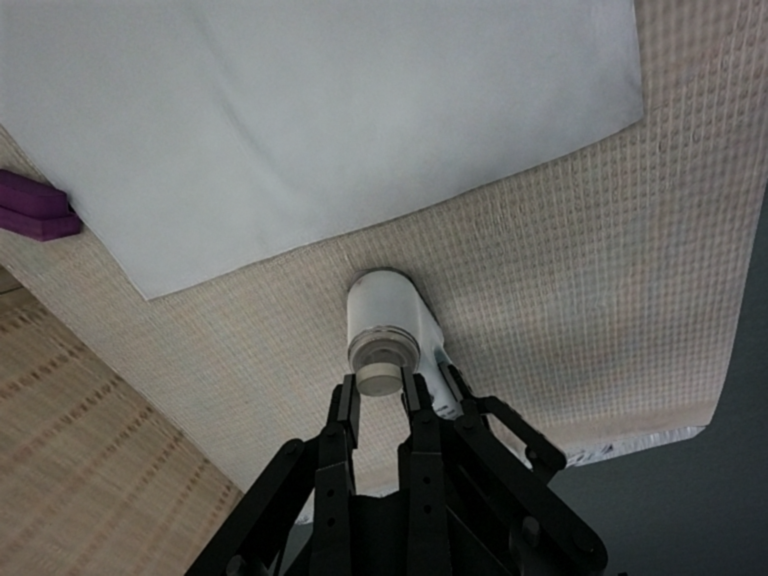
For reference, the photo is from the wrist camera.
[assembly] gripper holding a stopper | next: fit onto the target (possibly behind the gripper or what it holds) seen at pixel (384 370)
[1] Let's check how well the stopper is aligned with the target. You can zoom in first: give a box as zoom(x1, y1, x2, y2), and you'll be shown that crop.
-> zoom(320, 300, 430, 410)
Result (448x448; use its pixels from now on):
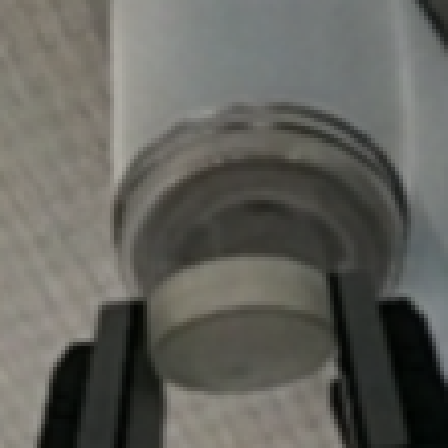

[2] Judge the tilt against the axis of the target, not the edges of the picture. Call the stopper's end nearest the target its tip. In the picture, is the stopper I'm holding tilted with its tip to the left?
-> Yes

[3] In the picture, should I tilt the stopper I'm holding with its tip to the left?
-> No

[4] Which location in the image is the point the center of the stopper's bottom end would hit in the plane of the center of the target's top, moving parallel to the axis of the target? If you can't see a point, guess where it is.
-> [241, 251]

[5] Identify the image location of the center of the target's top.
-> [261, 288]

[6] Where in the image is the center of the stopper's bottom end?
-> [240, 304]

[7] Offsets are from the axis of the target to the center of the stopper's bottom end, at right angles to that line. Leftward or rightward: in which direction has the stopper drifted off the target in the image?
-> Leftward

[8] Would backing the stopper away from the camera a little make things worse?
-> No

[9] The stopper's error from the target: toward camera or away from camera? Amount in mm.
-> Toward camera, 8 mm.

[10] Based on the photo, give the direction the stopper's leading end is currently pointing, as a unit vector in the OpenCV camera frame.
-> [-0.10, -0.69, 0.72]

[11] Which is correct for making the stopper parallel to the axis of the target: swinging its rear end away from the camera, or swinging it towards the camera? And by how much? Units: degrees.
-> 19° towards

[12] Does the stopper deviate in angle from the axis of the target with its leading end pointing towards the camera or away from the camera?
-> Towards

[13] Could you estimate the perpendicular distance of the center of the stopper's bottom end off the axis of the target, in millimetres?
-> 9
